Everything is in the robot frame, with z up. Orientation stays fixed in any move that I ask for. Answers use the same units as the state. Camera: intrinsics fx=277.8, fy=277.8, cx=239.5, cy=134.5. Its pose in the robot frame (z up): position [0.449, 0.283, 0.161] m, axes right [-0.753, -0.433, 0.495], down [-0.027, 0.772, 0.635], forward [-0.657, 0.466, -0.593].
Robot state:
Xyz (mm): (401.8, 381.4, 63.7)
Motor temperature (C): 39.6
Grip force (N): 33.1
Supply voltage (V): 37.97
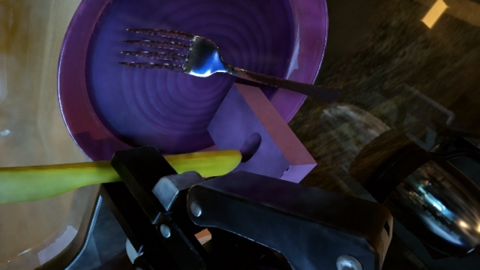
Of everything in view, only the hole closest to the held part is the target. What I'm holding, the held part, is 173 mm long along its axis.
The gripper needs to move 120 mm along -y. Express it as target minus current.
(0.0, -120.0, 0.0)

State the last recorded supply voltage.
37.97 V

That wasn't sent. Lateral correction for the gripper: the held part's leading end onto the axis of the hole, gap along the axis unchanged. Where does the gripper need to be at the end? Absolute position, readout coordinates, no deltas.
(401.8, 373.2, 58.4)
